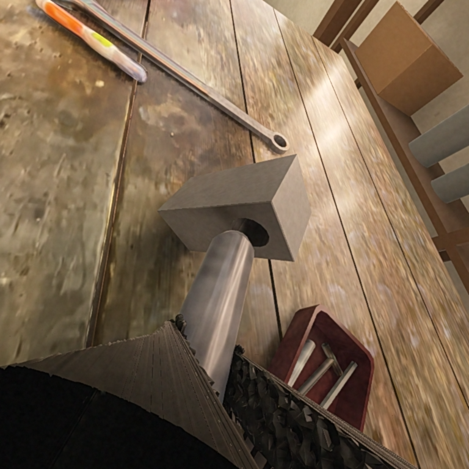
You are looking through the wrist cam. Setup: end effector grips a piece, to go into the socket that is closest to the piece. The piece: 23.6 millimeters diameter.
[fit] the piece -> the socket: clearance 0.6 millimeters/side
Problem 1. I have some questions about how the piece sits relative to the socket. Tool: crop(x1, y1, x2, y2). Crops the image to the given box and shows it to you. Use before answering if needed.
crop(80, 140, 310, 370)
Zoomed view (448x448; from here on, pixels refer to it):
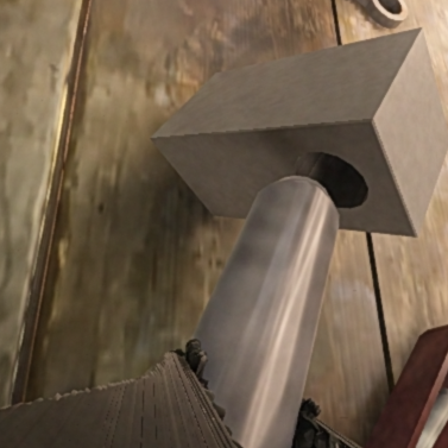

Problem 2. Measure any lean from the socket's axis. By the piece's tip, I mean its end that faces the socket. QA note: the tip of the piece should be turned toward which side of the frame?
Right

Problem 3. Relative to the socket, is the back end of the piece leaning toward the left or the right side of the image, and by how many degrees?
Toward the right side, 9 degrees

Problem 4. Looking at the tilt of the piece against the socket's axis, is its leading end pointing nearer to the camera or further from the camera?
Further

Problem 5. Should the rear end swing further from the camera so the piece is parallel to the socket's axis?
Yes

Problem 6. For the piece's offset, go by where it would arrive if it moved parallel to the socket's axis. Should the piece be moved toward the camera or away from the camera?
away from the camera

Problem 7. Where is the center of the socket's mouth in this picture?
(330, 181)

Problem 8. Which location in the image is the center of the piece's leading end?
(302, 194)

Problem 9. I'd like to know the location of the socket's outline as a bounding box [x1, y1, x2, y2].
[294, 152, 368, 208]

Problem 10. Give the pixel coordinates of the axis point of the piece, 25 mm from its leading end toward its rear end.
(279, 265)

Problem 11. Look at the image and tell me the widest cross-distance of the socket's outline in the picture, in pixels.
80

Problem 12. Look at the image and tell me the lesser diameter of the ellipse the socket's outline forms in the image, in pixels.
47

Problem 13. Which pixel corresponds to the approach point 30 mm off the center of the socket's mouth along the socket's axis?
(287, 259)

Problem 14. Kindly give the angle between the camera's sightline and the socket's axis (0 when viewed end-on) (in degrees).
54

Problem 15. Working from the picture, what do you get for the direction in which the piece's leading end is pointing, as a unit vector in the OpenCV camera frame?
[0.23, -0.66, 0.72]

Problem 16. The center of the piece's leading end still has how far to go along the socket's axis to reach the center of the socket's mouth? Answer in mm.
12.7 mm

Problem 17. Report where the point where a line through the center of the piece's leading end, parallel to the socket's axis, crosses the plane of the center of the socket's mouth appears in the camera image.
(320, 164)
